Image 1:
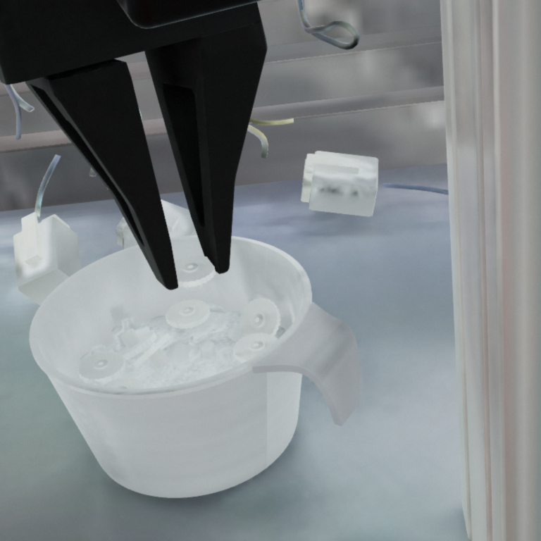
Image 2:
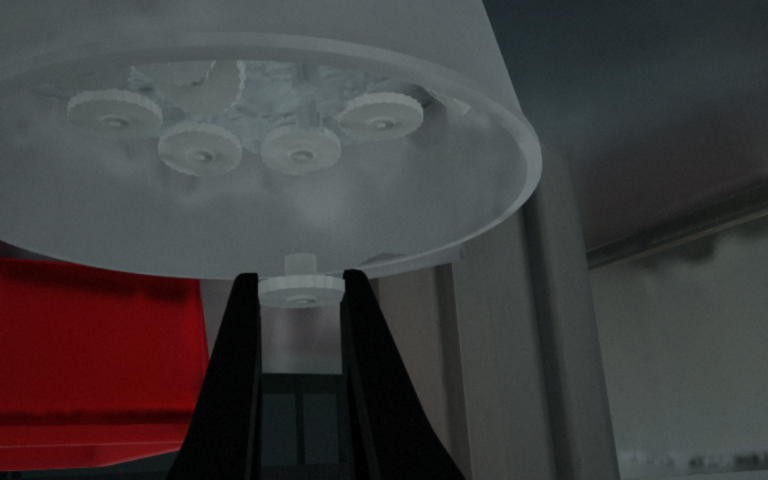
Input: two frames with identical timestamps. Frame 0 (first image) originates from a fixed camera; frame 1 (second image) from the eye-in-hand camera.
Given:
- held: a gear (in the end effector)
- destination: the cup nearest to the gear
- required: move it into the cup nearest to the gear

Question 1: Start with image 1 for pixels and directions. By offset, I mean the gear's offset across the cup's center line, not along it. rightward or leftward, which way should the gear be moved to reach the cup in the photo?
leftward

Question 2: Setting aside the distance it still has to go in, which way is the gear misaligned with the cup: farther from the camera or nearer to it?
Nearer

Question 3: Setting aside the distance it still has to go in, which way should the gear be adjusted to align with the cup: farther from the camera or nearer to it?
Farther

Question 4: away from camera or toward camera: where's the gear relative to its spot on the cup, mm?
toward camera, 4.0 mm
